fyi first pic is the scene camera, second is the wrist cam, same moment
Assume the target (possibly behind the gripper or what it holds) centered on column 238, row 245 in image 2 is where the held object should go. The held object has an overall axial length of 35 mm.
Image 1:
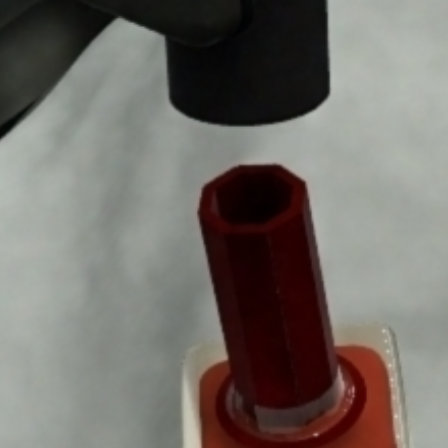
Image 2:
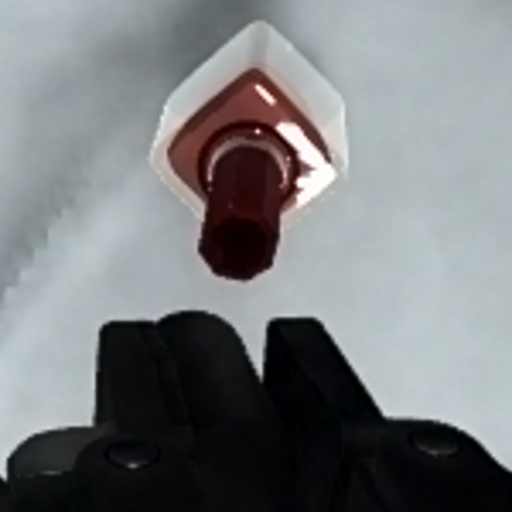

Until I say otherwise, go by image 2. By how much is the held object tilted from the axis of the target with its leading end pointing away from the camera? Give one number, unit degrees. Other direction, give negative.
7

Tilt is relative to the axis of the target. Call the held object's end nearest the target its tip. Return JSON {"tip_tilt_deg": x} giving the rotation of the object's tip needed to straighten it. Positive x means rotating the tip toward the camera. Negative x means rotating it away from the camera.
{"tip_tilt_deg": 7}

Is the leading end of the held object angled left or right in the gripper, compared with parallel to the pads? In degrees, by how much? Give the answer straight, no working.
0 degrees

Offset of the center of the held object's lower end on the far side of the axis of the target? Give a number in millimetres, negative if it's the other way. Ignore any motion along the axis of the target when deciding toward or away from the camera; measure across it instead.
9.3

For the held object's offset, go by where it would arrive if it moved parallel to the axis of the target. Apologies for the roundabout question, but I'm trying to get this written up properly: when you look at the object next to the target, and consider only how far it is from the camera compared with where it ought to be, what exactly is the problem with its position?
It's too far from the camera

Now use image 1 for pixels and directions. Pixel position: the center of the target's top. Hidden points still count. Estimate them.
(251, 198)

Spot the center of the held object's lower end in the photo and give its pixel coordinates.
(249, 94)

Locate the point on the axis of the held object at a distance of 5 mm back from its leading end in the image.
(247, 50)

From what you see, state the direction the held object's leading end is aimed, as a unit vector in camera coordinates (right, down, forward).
[0.10, 0.91, 0.40]

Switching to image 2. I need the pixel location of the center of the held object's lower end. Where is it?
(187, 364)

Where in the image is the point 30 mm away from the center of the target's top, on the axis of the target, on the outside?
(224, 338)

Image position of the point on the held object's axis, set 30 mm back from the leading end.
(225, 466)

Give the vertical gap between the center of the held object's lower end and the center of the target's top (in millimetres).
22.3 mm

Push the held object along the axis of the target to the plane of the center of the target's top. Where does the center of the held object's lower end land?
(201, 293)

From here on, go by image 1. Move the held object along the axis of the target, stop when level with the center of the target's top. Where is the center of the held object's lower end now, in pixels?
(278, 253)

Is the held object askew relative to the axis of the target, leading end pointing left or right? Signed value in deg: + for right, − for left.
-7

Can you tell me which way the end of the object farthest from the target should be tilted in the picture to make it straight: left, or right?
Left
